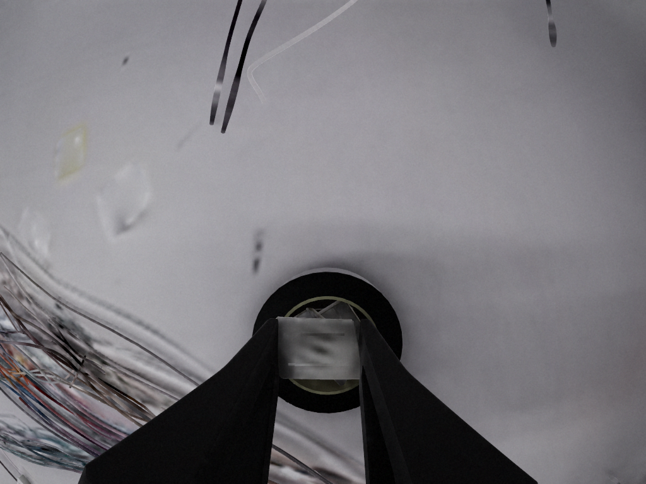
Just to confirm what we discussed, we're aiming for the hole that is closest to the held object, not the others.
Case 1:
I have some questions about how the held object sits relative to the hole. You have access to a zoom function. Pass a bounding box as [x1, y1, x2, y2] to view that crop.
[200, 210, 430, 440]
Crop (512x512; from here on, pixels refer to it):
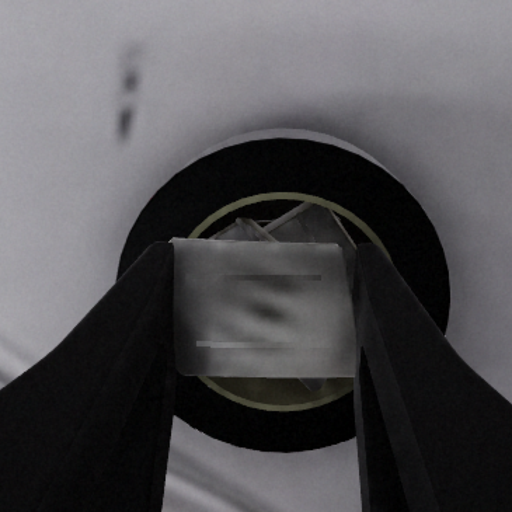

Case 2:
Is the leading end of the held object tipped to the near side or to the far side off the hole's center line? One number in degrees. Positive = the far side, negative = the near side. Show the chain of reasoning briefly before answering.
If it were straight, the held object would be seen about 18° from end-on
It's seen about 5° from end-on
Its rear end leans 18 - 5 = 13° to the near side, so its leading end points to the far side
=> 13

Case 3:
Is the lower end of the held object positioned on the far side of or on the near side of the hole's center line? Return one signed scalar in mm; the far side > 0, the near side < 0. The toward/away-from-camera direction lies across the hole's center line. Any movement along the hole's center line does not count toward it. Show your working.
Leading end at (266, 304), hole at (282, 307)
Gap along the axis ≈ 7.7 mm
Pushed straight in, it lands at (267, 290)
Its miss has a component of 16.4 px to the near side
Scale that way ≈ 5.63 px/mm
Offset = 16.4 / 5.63 = 2.9 mm
=> -2.9

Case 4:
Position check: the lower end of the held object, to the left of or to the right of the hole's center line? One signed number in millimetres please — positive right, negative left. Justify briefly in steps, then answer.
Leading end at (266, 304), hole at (282, 307)
Gap along the axis ≈ 7.7 mm
Pushed straight in, it lands at (267, 290)
Its miss has a component of 16.0 px left
Scale that way ≈ 6.01 px/mm
Offset = 16.0 / 6.01 = 2.7 mm
=> -2.7

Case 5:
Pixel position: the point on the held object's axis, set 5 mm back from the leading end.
(265, 307)

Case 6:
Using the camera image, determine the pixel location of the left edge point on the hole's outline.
(171, 300)

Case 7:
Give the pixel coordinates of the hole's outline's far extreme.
(277, 406)

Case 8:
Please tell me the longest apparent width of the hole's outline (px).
220

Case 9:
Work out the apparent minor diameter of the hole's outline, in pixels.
205

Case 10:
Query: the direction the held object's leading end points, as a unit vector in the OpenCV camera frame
[0.03, 0.23, 0.97]

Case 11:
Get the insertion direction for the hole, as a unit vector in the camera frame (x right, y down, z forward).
[0.02, 0.00, 1.00]

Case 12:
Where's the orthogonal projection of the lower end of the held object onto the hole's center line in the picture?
(282, 322)

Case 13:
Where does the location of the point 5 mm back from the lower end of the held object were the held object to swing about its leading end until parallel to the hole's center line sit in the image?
(265, 314)

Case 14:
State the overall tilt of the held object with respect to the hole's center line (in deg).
13
